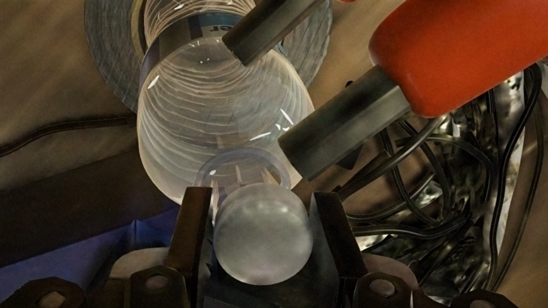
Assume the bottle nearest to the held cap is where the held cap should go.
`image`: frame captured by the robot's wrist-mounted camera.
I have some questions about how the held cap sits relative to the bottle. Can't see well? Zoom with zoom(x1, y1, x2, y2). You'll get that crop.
zoom(170, 110, 330, 270)
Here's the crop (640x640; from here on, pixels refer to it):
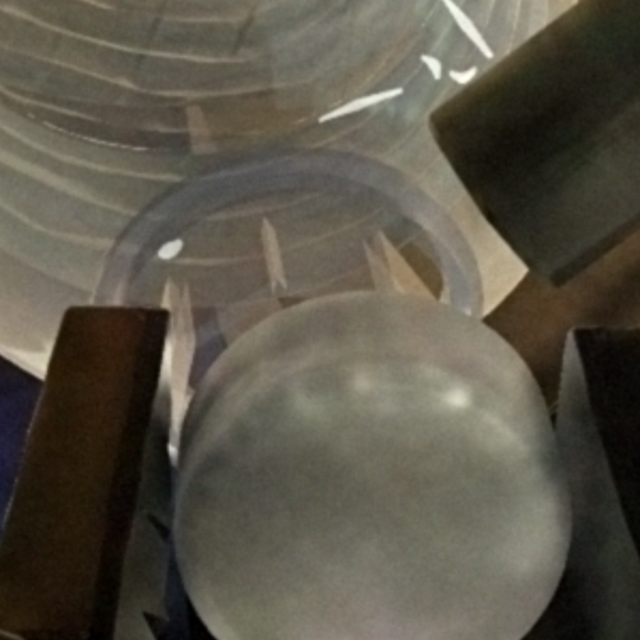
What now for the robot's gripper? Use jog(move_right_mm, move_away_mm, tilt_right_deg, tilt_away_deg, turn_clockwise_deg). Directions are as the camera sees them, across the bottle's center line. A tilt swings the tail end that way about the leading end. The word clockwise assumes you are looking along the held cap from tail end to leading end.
jog(-3.2, -2.5, 6, 7, 0)
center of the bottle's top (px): x=306, y=400
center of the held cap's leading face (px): x=366, y=458
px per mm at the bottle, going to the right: 14.2
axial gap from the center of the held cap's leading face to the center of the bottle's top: 4.8 mm
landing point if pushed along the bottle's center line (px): x=356, y=416
